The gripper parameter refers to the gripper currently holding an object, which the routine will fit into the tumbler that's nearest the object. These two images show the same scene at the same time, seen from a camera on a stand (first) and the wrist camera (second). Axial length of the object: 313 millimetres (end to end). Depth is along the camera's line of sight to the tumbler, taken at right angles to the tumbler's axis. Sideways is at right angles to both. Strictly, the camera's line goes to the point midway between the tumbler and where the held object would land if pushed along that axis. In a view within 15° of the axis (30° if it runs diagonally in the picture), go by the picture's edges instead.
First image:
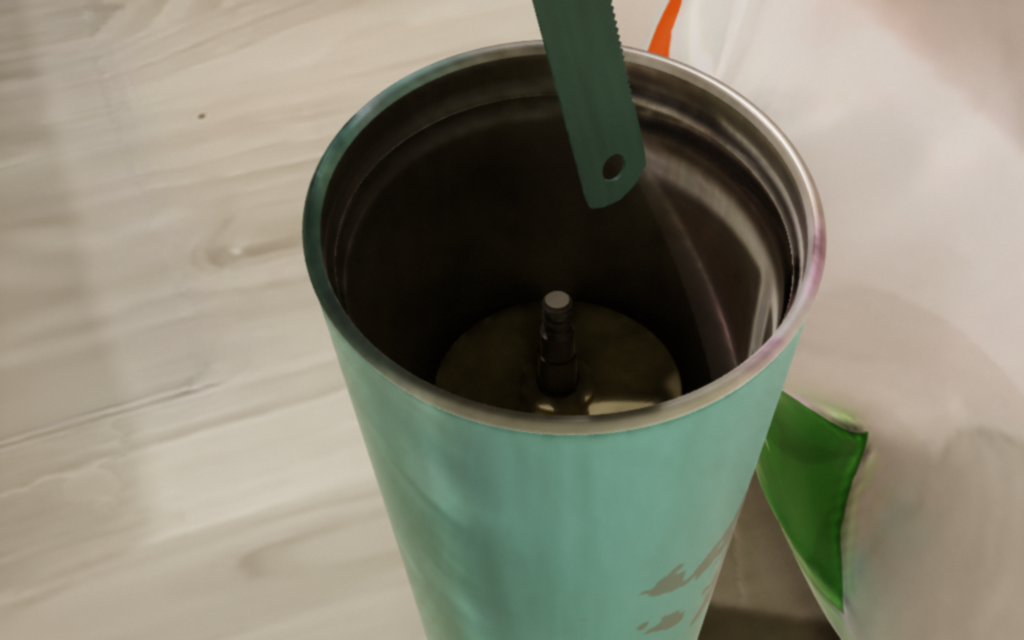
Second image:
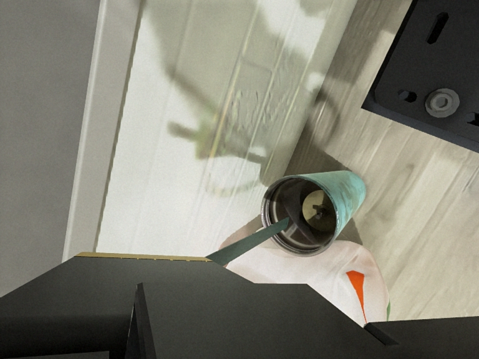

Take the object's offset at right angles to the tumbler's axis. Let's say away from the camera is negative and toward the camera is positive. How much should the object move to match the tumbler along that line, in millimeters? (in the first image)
-1.6 mm

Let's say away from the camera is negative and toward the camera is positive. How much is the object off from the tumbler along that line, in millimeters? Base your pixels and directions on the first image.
+1.6 mm

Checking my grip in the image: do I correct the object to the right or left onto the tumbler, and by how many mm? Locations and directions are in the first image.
Left, 9.1 mm

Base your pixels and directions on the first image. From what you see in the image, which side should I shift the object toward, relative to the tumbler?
The left

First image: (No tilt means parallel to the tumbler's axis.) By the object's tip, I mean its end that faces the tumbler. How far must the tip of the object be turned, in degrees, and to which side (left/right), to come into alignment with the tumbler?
13 degrees, left

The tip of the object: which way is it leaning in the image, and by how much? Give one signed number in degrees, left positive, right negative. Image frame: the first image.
-13°

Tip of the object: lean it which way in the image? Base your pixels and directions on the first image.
Left
